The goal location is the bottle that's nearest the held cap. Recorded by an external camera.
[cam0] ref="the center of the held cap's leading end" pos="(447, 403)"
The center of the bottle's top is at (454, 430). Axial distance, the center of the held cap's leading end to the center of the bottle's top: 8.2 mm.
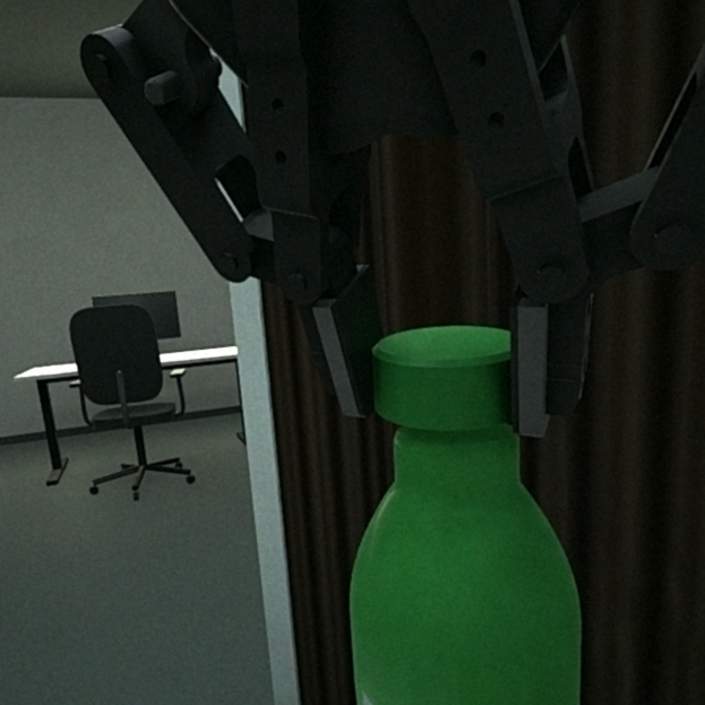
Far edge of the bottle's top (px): (453, 418)
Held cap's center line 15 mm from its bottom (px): (447, 350)
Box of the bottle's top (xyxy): [394, 417, 517, 445]
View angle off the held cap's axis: 70°
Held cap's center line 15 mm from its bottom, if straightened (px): (445, 348)
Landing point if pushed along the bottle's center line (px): (448, 431)

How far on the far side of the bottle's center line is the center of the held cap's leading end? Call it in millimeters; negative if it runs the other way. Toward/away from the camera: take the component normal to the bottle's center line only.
-1.4

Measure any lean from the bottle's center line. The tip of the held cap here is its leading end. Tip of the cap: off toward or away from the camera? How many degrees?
Away, 9°

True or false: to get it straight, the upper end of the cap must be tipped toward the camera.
False

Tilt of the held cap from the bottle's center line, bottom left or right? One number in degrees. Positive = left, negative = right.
2

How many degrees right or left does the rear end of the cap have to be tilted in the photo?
2° left.
